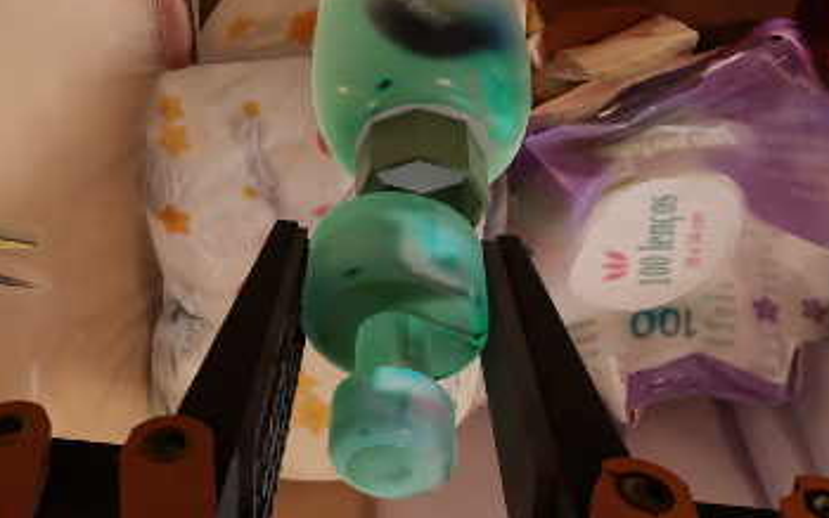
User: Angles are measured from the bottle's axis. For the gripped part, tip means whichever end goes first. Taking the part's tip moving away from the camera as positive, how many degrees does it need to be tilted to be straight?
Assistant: -4°

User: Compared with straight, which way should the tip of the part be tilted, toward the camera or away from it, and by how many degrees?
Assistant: Toward the camera, 4°

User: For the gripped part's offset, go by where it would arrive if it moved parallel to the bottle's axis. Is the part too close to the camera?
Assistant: Yes.

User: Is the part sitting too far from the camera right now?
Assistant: No

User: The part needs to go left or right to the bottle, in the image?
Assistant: Right

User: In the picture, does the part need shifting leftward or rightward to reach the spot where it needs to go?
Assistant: It needs shifting rightward.
